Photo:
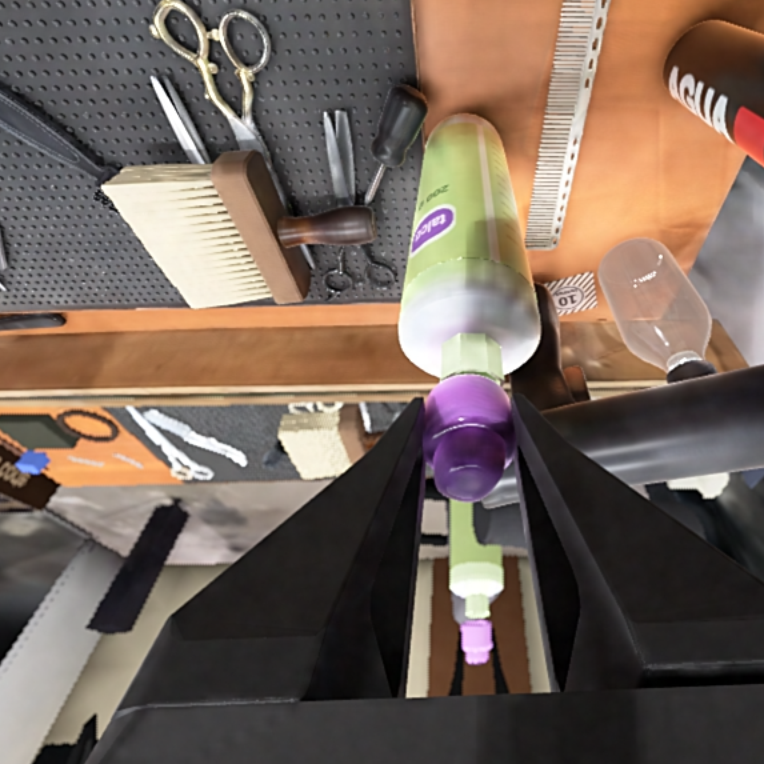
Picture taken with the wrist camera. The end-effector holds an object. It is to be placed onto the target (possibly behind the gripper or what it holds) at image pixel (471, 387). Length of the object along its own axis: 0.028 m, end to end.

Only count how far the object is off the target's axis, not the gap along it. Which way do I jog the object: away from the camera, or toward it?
toward
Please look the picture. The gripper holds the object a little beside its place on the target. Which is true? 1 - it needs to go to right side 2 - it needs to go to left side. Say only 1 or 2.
1
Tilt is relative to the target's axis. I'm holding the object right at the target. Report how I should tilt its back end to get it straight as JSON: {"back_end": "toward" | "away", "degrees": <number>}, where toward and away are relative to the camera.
{"back_end": "away", "degrees": 17}
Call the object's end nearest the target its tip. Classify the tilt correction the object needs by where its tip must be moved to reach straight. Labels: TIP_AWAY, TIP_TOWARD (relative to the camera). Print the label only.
TIP_TOWARD
